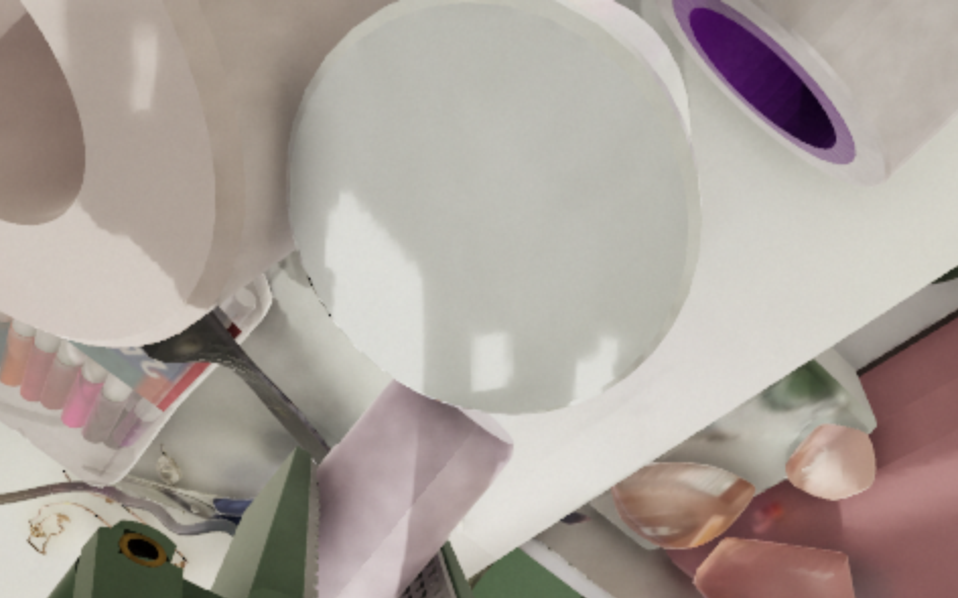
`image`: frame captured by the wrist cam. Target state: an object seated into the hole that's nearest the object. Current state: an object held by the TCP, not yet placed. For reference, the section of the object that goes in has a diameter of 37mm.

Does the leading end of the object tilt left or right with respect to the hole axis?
left
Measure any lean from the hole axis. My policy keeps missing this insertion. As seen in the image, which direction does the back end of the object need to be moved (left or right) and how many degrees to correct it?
Left, 2.8 degrees
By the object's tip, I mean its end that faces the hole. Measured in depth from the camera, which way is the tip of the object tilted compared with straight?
Away from the camera
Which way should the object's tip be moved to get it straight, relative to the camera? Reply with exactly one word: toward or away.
toward
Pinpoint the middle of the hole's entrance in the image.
(760, 81)
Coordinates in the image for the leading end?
(465, 403)
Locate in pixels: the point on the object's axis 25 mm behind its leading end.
(405, 476)
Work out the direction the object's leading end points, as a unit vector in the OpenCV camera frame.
[0.64, -0.76, -0.10]
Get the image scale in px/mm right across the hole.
5.1
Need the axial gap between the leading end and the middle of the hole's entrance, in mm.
93.7
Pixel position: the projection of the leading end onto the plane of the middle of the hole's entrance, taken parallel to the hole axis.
(757, 83)
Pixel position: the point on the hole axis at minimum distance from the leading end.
(464, 405)
